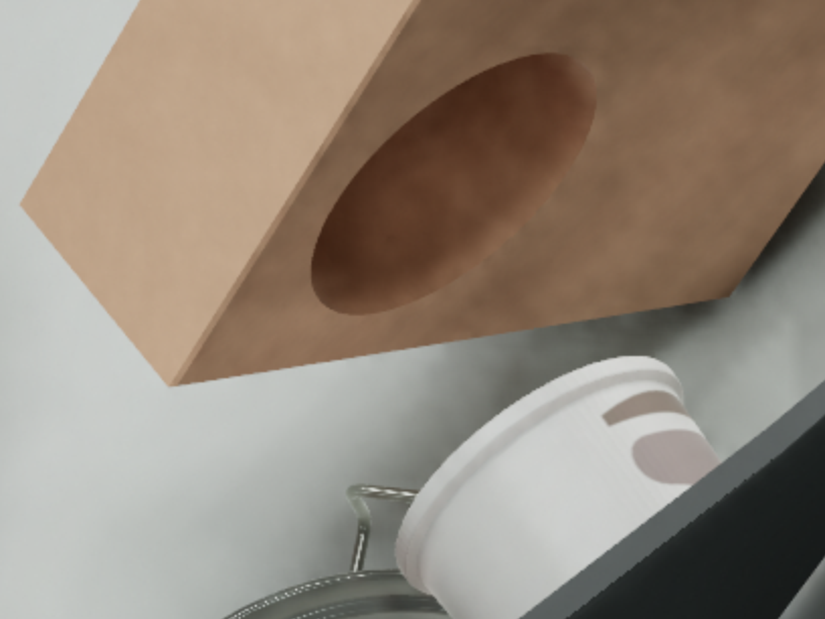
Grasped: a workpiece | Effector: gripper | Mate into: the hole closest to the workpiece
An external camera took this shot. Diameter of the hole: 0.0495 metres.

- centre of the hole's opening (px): (455, 186)
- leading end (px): (535, 469)
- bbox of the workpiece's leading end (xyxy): [393, 354, 672, 581]
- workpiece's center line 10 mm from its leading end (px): (576, 524)
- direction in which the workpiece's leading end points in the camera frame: [-0.56, -0.72, 0.41]
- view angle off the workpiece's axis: 67°
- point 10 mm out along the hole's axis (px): (498, 235)
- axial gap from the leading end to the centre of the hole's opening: 40 mm
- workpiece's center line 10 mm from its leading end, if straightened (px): (579, 521)
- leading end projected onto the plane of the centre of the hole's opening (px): (364, 269)

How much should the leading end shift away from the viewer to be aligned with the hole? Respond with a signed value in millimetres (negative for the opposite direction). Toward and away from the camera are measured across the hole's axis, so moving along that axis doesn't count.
-1

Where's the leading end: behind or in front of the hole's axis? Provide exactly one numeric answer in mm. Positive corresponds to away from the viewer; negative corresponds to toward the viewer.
+1

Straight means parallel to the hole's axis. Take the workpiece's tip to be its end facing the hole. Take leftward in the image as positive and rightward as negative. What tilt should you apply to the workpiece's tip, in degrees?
3°
